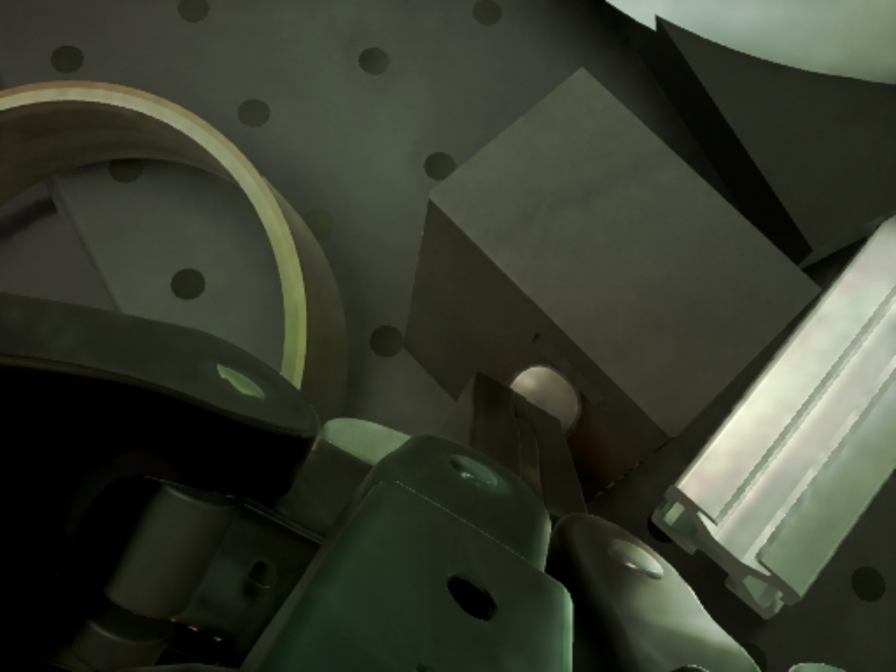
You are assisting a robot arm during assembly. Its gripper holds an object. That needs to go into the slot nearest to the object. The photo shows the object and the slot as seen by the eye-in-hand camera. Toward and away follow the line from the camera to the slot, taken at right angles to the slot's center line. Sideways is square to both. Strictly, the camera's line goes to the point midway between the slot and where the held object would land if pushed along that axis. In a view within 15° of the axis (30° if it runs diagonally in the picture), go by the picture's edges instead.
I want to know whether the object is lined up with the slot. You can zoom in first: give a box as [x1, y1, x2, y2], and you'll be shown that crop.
[440, 290, 620, 470]
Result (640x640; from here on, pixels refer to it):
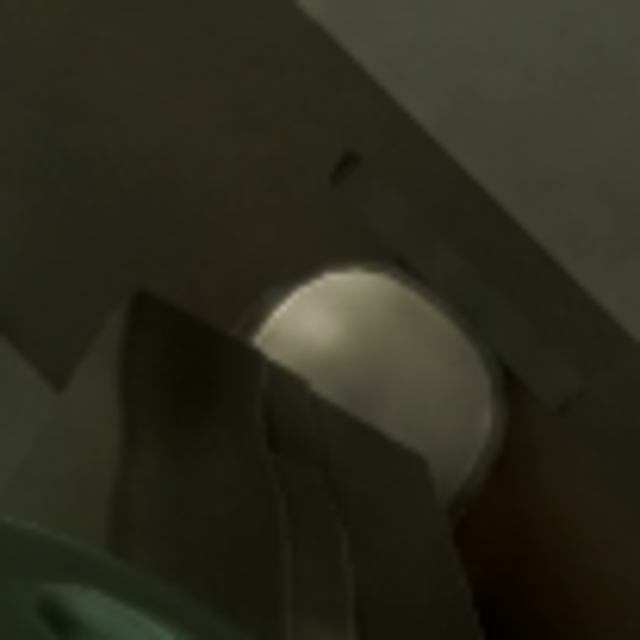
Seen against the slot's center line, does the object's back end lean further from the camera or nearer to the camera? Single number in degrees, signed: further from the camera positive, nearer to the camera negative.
0
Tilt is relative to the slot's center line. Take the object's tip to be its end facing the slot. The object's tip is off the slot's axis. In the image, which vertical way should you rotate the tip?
Down
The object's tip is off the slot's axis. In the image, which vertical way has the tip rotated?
Up
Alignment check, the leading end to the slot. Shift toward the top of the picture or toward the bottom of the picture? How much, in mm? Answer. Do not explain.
0.0 mm
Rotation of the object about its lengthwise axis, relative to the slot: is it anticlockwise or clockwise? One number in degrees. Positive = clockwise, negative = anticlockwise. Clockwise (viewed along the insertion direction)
8
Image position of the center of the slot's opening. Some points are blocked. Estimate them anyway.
(454, 282)
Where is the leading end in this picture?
(435, 301)
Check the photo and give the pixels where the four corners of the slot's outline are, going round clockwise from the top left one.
(348, 144), (589, 385), (559, 417), (326, 183)
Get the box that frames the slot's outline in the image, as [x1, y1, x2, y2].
[326, 144, 589, 417]
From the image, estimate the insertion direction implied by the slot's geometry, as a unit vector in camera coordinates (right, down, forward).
[0.72, -0.63, 0.29]
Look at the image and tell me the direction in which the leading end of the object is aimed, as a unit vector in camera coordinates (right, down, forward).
[0.59, -0.75, 0.30]
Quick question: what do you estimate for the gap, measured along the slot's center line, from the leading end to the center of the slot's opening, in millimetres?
0.4
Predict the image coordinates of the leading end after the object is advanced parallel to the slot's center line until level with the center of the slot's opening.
(444, 293)
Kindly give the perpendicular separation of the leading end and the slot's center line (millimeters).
1.6
